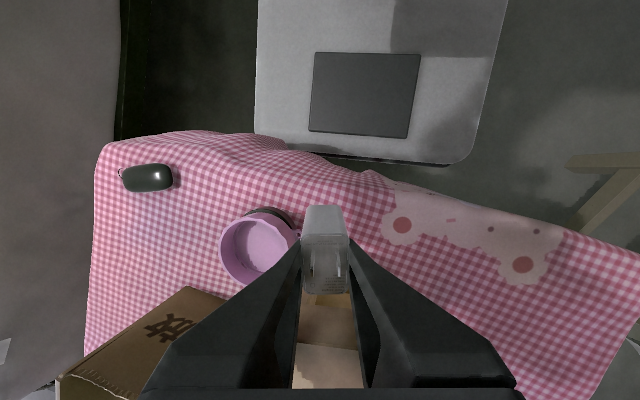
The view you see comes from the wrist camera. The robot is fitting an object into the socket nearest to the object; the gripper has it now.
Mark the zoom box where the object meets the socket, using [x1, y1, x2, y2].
[220, 170, 400, 350]
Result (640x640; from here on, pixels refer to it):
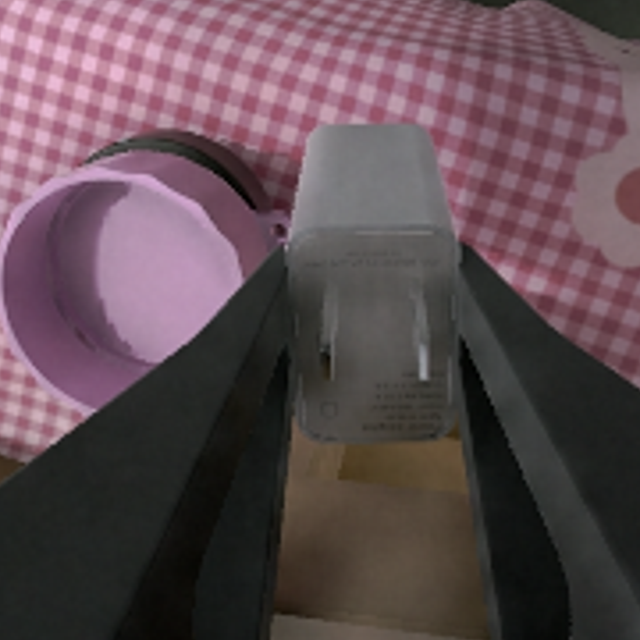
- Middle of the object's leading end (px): (373, 355)
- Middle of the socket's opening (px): (402, 403)
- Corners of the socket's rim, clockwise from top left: (349, 339), (473, 348), (478, 494), (305, 476)
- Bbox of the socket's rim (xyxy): [305, 339, 478, 494]
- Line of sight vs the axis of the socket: 57 degrees
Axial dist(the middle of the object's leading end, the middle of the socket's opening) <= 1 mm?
No
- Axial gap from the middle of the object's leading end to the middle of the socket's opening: 12.1 mm
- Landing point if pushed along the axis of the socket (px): (373, 412)
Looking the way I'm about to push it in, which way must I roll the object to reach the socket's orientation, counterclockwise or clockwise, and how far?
Clockwise, 8°.
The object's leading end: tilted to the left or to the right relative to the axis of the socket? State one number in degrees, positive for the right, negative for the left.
1
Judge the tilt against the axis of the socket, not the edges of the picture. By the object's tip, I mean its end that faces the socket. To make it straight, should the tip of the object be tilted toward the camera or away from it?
The tip should be tilted 9° toward the camera.
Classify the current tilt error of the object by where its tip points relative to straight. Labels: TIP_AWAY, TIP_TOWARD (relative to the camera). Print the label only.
TIP_AWAY
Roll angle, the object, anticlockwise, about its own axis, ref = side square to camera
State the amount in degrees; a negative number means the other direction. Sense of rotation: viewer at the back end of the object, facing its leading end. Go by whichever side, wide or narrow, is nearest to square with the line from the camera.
0
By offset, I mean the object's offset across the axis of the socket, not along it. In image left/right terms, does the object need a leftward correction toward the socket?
No
